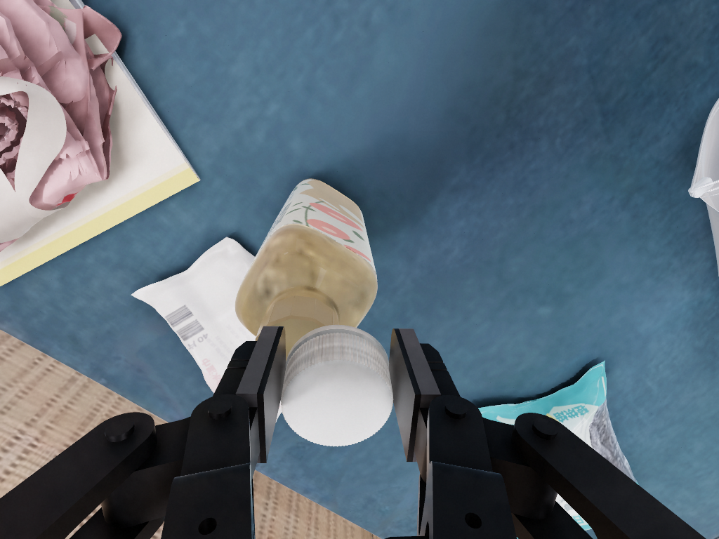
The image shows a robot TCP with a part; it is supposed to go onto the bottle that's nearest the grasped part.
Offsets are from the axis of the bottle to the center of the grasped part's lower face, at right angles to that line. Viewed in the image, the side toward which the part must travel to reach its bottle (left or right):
Left

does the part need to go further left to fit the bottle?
yes

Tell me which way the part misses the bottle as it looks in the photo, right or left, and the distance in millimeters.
Right, 15.2 millimeters

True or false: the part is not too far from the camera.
False

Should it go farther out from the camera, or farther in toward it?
Farther in toward the camera, 2.4 mm.

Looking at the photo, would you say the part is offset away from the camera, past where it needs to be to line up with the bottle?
Yes
